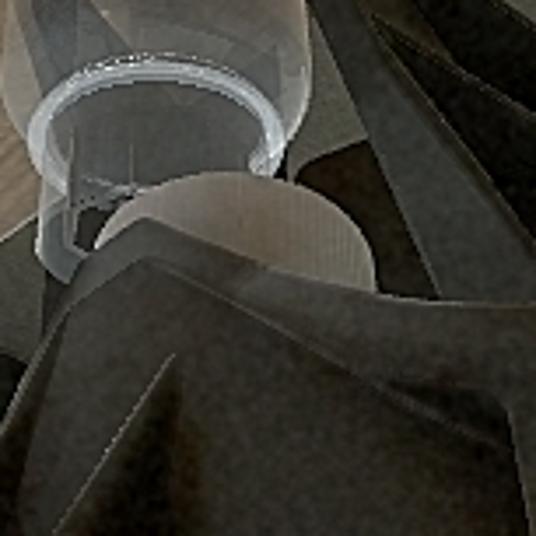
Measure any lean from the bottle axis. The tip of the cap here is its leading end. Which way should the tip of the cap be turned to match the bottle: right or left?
Left
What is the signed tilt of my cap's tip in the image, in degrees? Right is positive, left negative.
4°
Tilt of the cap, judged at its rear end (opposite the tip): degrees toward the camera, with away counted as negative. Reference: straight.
16°
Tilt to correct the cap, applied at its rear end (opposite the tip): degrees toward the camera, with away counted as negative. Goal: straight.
-16°
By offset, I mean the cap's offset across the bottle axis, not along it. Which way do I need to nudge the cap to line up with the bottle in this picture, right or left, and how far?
Left, 10.0 mm
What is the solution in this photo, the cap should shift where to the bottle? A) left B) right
A
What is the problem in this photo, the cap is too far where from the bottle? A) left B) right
B
